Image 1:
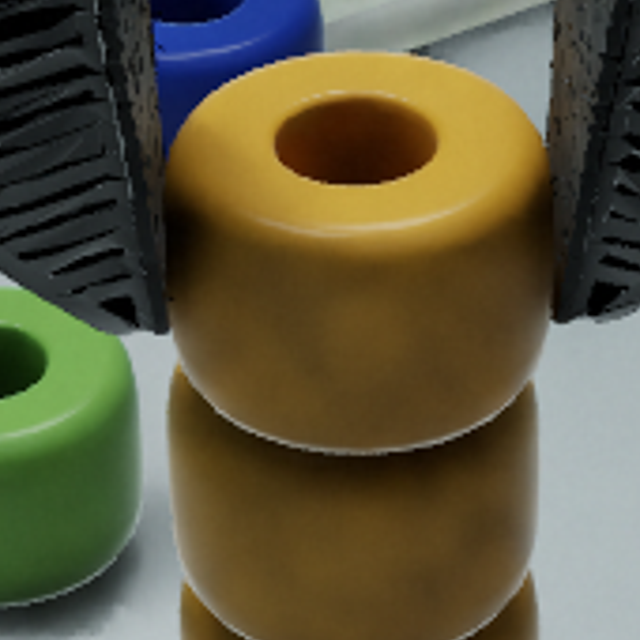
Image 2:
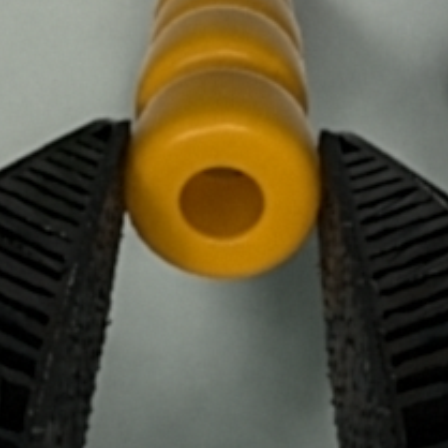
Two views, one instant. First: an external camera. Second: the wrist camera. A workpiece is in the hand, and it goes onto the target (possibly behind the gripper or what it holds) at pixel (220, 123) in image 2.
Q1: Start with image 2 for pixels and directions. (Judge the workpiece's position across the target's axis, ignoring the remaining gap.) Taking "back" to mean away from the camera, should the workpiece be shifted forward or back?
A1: forward
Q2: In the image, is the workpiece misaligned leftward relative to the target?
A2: No
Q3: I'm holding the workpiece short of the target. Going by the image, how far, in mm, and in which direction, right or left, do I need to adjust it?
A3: 0.7 mm, left
